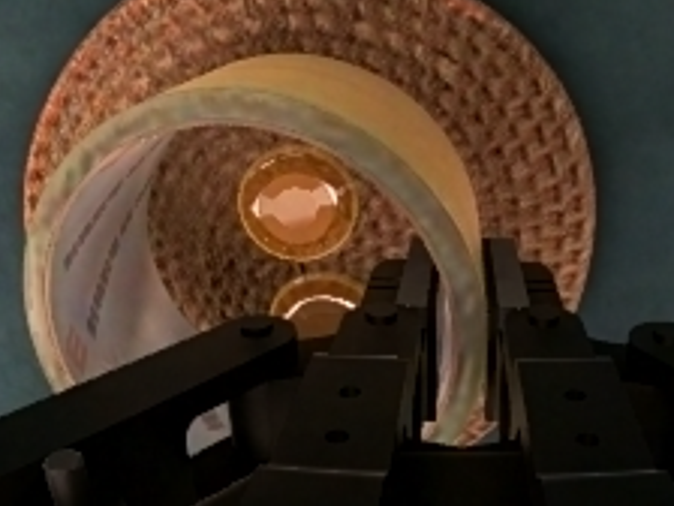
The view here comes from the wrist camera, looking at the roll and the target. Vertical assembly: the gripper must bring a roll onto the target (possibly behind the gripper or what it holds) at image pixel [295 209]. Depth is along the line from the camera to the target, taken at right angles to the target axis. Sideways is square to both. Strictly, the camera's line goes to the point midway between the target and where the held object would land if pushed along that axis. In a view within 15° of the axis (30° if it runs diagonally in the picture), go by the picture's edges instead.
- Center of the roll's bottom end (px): (295, 238)
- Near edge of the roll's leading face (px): (356, 65)
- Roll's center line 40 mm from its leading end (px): (254, 308)
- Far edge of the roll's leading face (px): (248, 384)
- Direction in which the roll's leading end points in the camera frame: [-0.03, -0.26, 0.97]
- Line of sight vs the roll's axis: 23.2°
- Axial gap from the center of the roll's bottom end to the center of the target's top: 5.0 mm
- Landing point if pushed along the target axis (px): (297, 230)
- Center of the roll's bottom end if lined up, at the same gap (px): (293, 216)
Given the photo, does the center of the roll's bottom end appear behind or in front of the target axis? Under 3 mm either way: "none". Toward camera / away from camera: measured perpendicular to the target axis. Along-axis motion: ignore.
Behind
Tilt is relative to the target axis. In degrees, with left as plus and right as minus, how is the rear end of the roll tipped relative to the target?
+5.1°
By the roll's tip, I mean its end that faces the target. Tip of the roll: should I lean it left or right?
Left.
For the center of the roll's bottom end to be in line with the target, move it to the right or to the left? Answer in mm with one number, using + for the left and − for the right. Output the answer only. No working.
+2.1
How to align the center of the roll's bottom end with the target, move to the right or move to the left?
Left
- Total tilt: 5.2°
